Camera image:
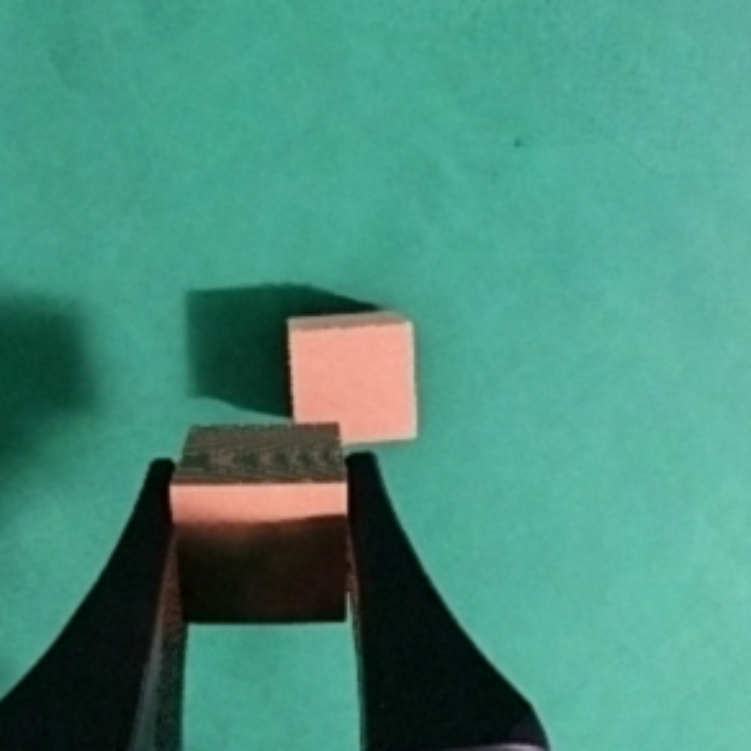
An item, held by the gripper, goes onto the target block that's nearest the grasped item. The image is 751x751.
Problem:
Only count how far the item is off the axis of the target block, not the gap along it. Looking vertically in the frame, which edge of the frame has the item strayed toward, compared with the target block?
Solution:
The bottom edge
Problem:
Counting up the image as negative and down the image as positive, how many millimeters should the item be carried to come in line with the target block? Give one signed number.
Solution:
-15.6 mm
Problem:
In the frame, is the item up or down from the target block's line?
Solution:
It's down from the line in the frame.
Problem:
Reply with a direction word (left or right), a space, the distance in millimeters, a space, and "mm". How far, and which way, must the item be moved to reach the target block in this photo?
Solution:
right 20.7 mm
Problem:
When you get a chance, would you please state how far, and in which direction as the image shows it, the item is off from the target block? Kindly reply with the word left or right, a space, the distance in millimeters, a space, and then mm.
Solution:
left 20.7 mm
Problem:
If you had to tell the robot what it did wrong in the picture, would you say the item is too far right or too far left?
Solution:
I'd say it's too far left.
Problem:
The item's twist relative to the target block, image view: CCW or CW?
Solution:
CW
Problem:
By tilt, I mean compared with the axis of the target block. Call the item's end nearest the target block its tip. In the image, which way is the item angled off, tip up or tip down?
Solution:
Tip up
